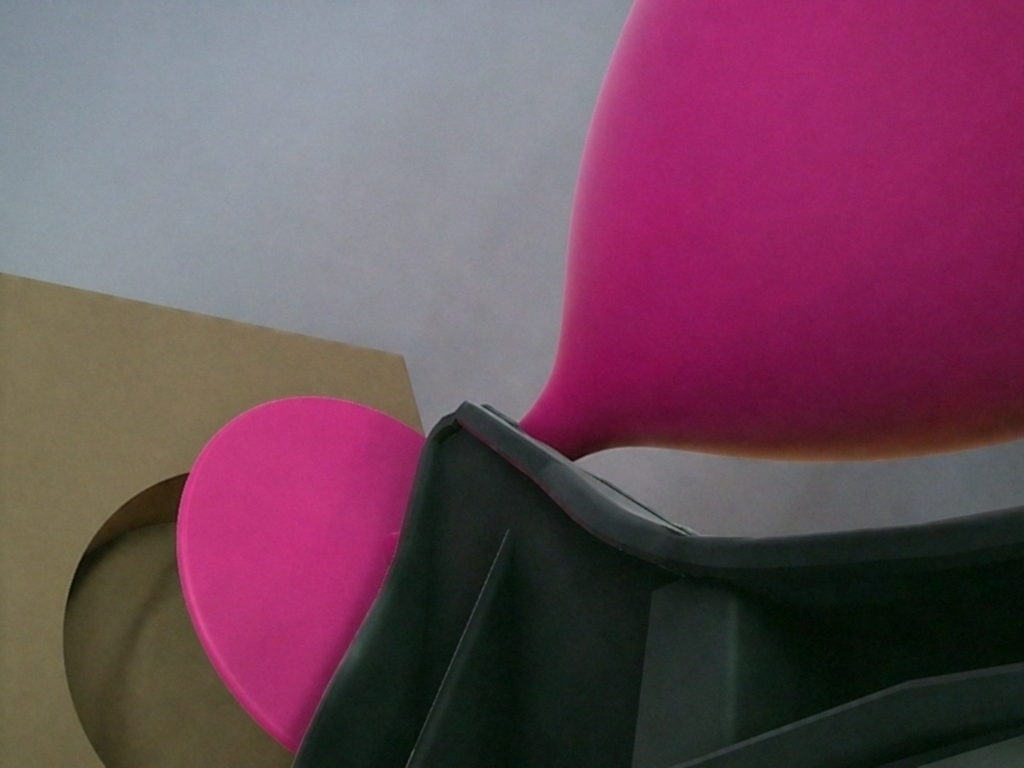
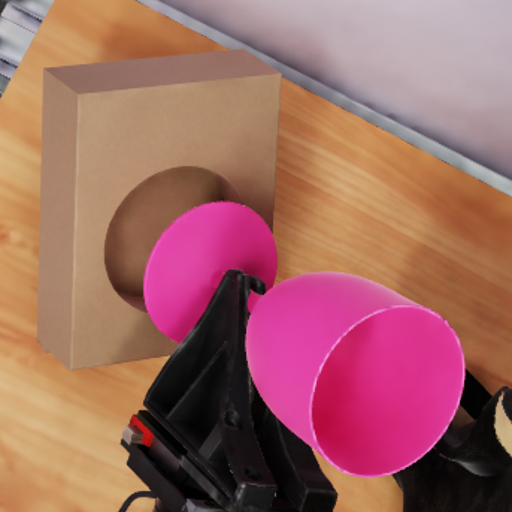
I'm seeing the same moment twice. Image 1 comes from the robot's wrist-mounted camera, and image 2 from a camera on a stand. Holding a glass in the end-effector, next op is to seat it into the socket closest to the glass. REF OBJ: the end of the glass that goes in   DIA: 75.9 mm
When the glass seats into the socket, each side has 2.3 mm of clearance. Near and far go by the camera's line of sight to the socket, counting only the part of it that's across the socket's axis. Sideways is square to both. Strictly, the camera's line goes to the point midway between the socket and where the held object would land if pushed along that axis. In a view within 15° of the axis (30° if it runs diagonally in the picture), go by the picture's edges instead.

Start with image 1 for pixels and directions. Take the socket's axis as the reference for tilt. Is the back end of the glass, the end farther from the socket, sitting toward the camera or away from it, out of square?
Away from it
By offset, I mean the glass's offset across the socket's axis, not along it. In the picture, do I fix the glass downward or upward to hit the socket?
Fix it upward in the picture.
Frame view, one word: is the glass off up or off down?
down
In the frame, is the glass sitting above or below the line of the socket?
Below
